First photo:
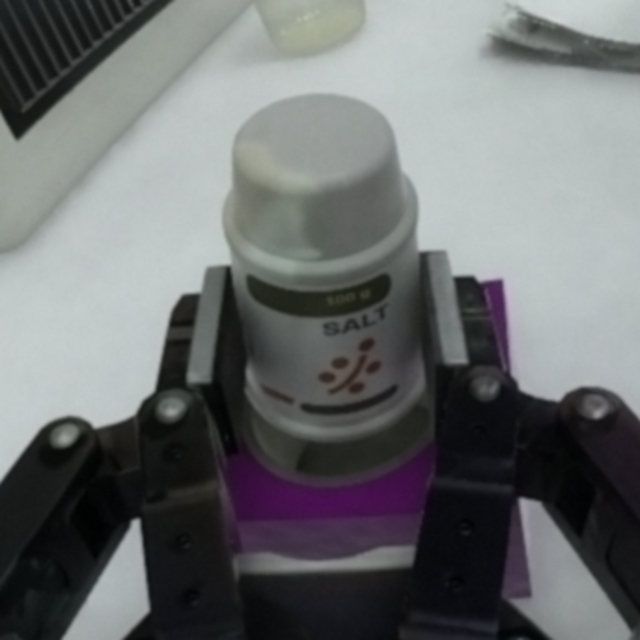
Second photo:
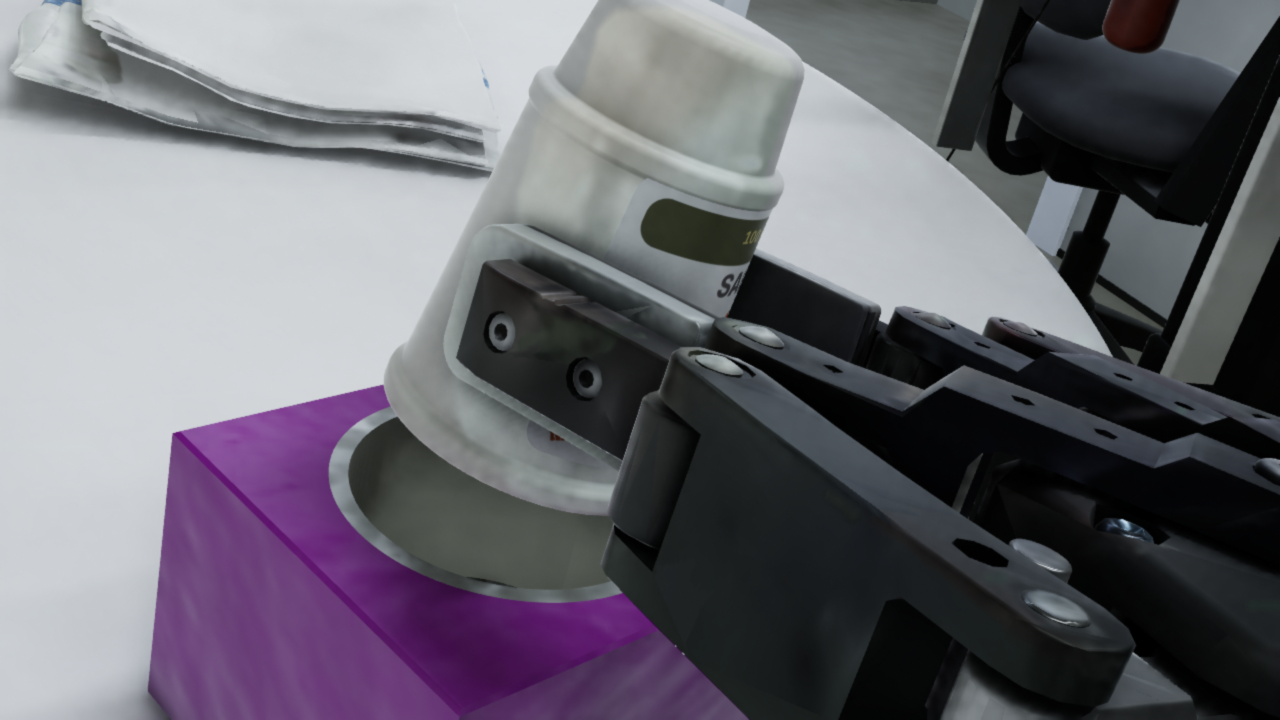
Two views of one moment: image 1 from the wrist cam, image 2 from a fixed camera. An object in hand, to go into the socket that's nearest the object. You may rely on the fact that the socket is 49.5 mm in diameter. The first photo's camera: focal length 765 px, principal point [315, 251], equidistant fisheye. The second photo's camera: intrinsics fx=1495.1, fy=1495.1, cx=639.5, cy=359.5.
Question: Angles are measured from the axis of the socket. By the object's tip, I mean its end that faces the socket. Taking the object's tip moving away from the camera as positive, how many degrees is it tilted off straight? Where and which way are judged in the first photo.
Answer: 7°
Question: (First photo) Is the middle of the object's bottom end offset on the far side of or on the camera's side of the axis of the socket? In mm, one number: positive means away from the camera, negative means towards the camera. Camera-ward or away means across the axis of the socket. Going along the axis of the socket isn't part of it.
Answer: +0.3
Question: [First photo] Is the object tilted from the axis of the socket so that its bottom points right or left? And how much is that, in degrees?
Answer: 10° left
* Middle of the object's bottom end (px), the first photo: [335, 365]
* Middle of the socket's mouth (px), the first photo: [345, 392]
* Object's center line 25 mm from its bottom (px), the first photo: [328, 293]
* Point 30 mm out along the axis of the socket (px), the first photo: [311, 307]
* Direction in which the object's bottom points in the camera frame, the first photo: [0.08, 0.73, 0.68]
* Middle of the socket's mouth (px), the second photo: [511, 489]
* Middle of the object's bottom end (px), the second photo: [522, 434]
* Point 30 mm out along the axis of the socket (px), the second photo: [549, 316]
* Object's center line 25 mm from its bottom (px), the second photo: [585, 288]
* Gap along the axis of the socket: 9.7 mm
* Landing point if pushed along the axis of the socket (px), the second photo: [510, 487]
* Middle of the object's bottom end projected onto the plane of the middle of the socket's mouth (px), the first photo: [345, 391]
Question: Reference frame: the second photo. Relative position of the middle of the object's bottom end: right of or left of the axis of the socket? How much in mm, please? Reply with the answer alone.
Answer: 0.2 mm left
